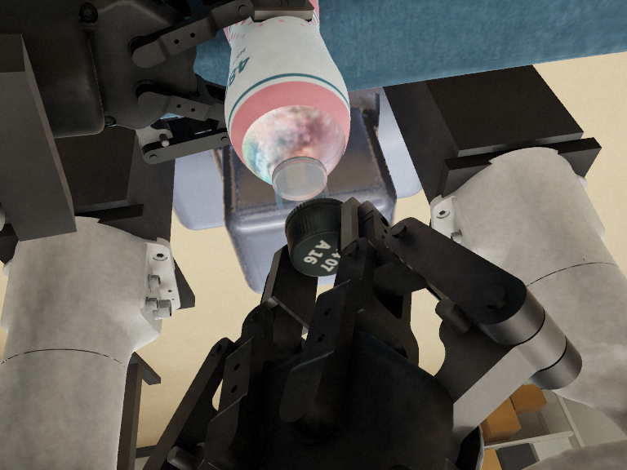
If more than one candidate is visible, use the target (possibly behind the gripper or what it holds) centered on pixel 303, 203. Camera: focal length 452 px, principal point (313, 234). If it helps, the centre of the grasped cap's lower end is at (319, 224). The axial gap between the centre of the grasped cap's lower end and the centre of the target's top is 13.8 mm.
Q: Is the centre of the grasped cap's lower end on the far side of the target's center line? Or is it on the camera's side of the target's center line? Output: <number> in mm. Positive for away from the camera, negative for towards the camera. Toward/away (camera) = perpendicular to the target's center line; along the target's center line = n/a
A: -0.4

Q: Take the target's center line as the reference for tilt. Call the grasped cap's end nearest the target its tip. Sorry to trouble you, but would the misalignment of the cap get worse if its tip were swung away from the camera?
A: Yes

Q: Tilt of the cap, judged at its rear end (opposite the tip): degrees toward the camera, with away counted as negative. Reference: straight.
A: 6°
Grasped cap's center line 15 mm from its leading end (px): (324, 249)
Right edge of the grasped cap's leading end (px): (353, 217)
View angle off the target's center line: 49 degrees
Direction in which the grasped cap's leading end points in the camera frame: [-0.15, -0.72, 0.68]
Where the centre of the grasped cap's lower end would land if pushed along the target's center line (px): (314, 200)
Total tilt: 6 degrees
